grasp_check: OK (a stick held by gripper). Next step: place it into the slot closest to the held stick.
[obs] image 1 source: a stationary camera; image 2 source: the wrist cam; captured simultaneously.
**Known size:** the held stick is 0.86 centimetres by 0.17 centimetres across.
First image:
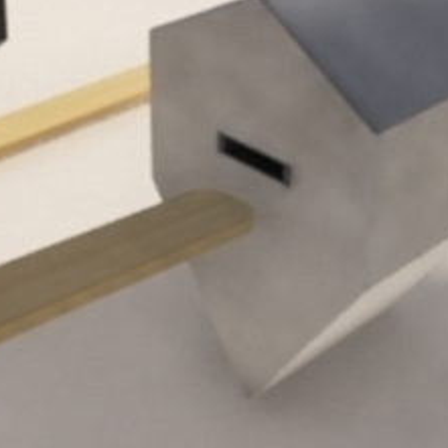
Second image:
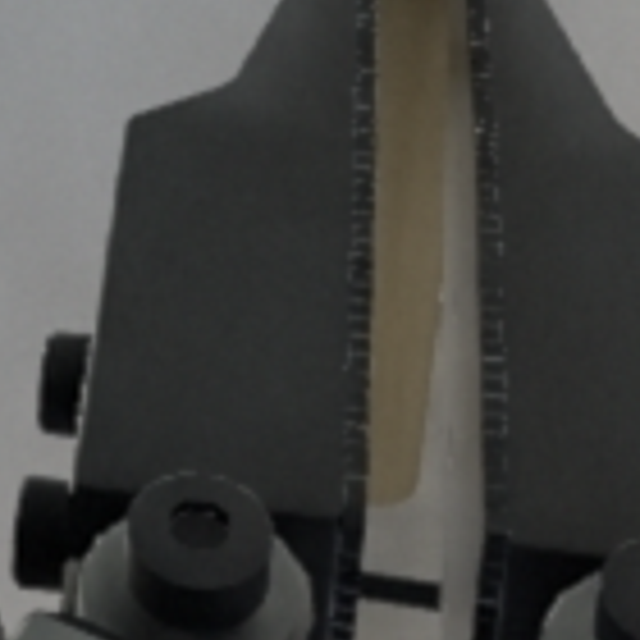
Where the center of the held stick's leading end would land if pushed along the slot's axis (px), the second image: (344, 575)
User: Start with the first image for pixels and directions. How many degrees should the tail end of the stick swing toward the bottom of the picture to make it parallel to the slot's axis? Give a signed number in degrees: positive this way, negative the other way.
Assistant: +3
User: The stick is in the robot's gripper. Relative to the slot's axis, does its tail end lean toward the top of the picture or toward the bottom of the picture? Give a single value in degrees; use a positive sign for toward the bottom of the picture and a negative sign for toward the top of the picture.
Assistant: -3
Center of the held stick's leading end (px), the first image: (236, 204)
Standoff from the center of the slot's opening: 7.7 mm
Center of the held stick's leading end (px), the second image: (354, 494)
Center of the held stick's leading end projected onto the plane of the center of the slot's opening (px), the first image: (285, 179)
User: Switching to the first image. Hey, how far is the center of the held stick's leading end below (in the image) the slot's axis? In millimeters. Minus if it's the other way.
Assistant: +3.7
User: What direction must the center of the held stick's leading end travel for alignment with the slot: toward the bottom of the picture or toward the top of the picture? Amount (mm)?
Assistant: Up, 3.7 mm
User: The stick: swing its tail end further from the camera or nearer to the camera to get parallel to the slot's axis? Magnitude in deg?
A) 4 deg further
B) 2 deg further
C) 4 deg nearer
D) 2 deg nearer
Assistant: A
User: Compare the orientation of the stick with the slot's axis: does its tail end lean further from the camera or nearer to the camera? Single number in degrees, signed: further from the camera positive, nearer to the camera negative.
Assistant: -4
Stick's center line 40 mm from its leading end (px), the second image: (400, 64)
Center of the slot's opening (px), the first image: (253, 158)
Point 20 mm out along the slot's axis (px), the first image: (114, 224)
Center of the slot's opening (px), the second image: (412, 593)
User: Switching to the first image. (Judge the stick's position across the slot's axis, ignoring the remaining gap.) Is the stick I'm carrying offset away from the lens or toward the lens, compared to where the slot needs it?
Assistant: It's offset toward the lens.
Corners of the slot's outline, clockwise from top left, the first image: (224, 135), (284, 164), (283, 182), (223, 153)
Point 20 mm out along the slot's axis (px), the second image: (441, 376)
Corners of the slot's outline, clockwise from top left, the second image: (348, 570), (477, 590), (477, 615), (347, 595)
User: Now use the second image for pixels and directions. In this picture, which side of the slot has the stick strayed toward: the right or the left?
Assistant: It has strayed toward the left.
